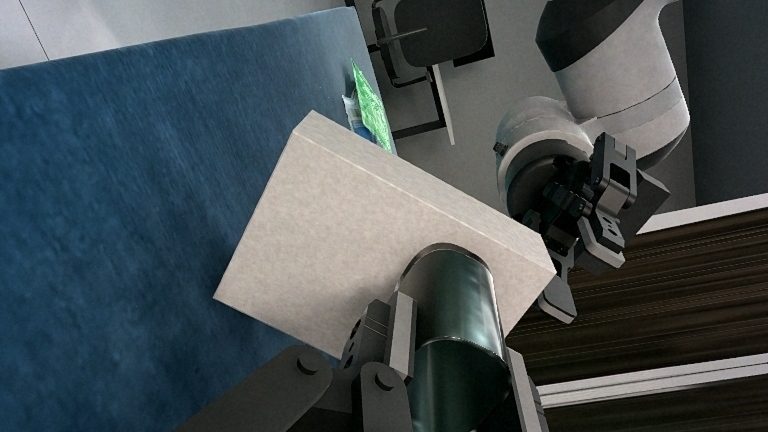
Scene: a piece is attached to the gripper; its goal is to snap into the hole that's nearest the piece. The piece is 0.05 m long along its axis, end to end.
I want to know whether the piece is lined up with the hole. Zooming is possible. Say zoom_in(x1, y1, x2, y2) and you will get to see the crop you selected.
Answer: zoom_in(330, 132, 630, 432)
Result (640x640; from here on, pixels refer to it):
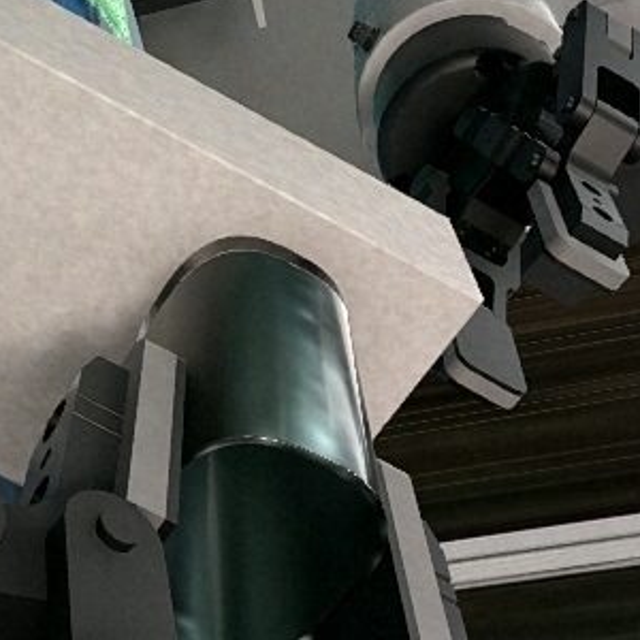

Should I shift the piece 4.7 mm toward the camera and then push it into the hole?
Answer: No. That move goes the wrong way. Shift the piece 4.7 mm away from the camera. Then slide it straight in.

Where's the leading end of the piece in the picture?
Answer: (240, 346)

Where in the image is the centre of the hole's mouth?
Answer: (238, 334)

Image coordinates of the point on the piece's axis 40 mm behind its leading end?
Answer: (243, 506)

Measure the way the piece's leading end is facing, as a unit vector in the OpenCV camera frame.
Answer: [0.09, -0.42, 0.90]

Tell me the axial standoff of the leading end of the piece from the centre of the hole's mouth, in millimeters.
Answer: 11.4 mm

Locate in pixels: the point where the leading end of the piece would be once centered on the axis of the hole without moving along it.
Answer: (239, 369)

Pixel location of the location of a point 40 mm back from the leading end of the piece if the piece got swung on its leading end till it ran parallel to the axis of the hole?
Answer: (246, 500)

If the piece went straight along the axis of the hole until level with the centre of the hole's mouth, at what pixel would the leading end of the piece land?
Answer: (239, 312)
